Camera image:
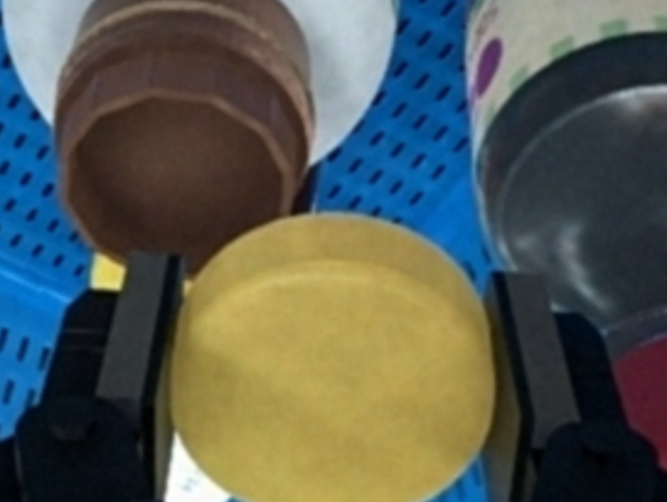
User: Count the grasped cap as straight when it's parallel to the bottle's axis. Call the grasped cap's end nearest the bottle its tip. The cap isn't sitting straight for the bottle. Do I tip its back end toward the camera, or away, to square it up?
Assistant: Away
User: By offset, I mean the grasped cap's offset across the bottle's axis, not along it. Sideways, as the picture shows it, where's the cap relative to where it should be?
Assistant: Too far right
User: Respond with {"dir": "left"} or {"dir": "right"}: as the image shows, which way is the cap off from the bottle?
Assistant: {"dir": "right"}
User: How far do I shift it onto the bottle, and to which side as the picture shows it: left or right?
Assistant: 22.9 mm to the left
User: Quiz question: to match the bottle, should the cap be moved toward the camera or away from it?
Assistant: Away from it
